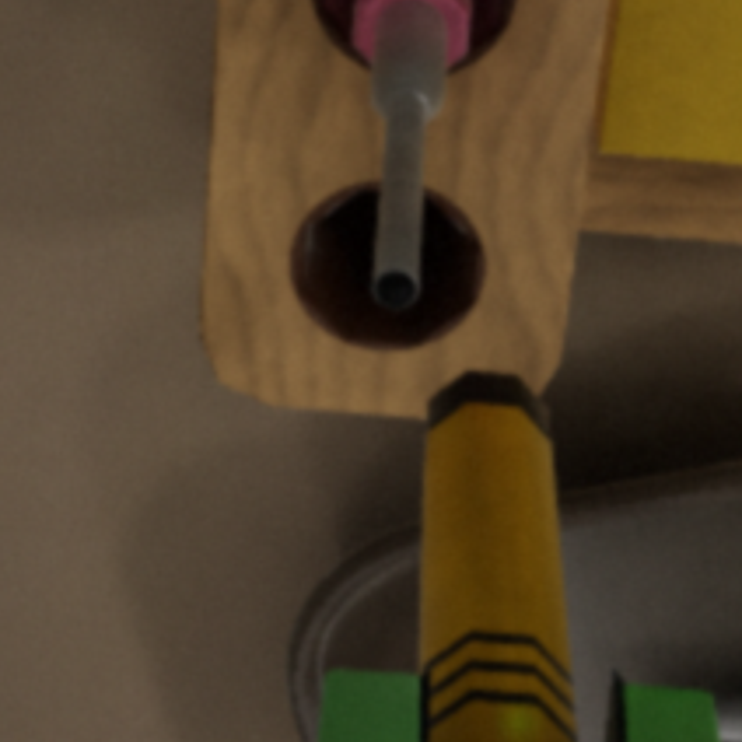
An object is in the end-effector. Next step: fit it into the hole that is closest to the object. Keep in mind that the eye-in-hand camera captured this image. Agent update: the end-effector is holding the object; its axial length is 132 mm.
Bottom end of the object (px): [486, 421]
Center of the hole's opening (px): [387, 267]
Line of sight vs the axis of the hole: 30°
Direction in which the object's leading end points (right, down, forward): [-0.01, -0.29, 0.96]
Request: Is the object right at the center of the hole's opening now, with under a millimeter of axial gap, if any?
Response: No
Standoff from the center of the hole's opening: 33.4 mm
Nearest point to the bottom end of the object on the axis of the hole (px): [376, 423]
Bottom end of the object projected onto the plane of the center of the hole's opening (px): [483, 265]
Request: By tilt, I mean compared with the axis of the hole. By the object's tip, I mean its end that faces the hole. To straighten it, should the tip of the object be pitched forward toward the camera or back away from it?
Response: The tip should be pitched forward toward the camera.
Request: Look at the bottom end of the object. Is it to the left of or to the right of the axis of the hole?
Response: Right
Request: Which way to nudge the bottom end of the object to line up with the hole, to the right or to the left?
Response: Left
